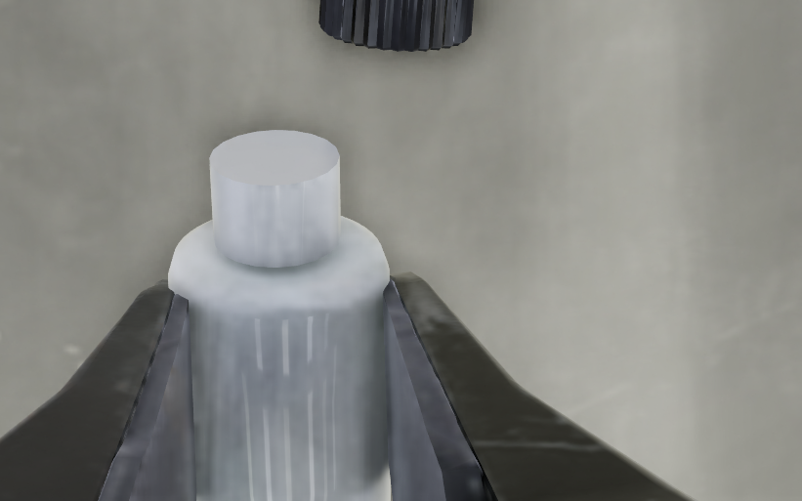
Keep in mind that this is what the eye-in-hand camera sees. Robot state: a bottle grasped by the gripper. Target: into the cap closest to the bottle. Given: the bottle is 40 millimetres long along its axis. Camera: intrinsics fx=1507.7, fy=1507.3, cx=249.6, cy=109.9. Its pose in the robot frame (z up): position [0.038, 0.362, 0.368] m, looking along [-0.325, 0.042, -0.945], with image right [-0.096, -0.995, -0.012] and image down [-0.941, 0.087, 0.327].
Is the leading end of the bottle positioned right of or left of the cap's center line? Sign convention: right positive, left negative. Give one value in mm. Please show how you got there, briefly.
Leading end at (274,156), cap at (394,31)
Gap along the axis ≈ 6.1 mm
Pushed straight in, it lands at (277,92)
Its miss has a component of 112.5 px left
Scale that way ≈ 10.36 px/mm
Offset = 112.5 / 10.36 = 10.9 mm
So: -10.9
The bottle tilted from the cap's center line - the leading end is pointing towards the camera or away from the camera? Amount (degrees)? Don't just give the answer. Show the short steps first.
Leading end at (274,156)
30 mm back along its center line: (283,430)
If it were straight, that would be at (260,444)
The difference has a component of 13.7 px away from the camera
At about 5.37 px/mm, that's 13.7 / 5.37 = 2.6 mm
Its back end leans asin(2.6 / 30) = 5° that way, so its leading end points towards the camera
So: 5 deg towards
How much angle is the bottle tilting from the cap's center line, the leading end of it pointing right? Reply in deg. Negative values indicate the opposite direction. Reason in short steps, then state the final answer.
Leading end at (274,156)
30 mm back along its center line: (283,430)
If it were straight, that would be at (260,444)
The difference has a component of 22.0 px right
At about 10.17 px/mm, that's 22.0 / 10.17 = 2.2 mm
Its back end leans asin(2.2 / 30) = 4° that way, so its leading end points left
So: -4
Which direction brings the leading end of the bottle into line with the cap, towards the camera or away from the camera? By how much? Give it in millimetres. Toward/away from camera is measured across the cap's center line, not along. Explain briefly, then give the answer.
Leading end at (274,156), cap at (394,31)
Gap along the axis ≈ 6.1 mm
Pushed straight in, it lands at (277,92)
Its miss has a component of 67.7 px towards the camera
Scale that way ≈ 2.99 px/mm
Offset = 67.7 / 2.99 = 22.6 mm
So: 22.6 mm away
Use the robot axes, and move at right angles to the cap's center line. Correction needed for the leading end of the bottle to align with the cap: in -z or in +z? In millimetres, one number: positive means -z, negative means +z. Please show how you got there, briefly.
Move right ≈ 10.9 mm, along [-0.14, -0.99, 0.06]
Move away from the camera ≈ 22.6 mm, along [-0.01, -0.06, -1.00]
z: 10.9 × 0.06 + 22.6 × -1.0 = -21.9 mm
So: +21.9
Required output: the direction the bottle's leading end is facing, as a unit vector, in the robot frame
[1.00, -0.06, 0.08]
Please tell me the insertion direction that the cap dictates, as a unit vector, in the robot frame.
[0.99, -0.14, 0.00]
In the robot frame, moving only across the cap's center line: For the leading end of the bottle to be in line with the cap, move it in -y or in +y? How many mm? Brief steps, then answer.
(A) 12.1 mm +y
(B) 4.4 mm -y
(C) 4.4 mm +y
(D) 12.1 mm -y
Move right ≈ 10.9 mm, along [-0.14, -0.99, 0.06]
Move away from the camera ≈ 22.6 mm, along [-0.01, -0.06, -1.00]
y: 10.9 × -0.99 + 22.6 × -0.06 = -12.1 mm
So: D
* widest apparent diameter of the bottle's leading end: 130 px
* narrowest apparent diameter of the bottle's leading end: 55 px
